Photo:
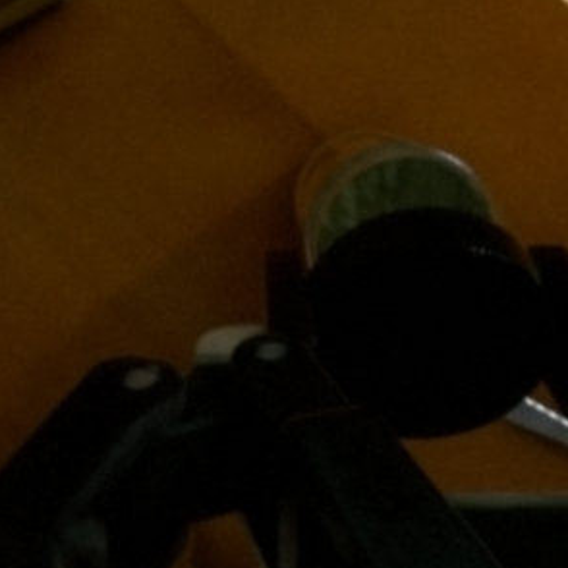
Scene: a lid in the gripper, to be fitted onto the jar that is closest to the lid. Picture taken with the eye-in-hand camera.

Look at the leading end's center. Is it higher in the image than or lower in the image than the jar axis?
lower
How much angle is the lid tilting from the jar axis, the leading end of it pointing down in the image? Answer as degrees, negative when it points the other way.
-25
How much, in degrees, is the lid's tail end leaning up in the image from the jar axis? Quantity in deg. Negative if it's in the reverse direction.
-25
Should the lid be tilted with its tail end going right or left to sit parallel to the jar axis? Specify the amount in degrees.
left, 1°
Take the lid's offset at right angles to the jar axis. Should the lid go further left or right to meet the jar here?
right
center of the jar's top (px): (406, 243)
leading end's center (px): (418, 306)
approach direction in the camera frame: [0.03, -0.06, 1.00]
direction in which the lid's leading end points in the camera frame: [0.01, -0.48, 0.88]
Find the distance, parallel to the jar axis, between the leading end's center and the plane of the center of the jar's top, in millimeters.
Unclear from nearly end-on: probably 19 to 39 mm. A side view would help.
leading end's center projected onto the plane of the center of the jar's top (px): (400, 281)
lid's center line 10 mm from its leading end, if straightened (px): (427, 320)
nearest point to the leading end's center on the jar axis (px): (424, 263)
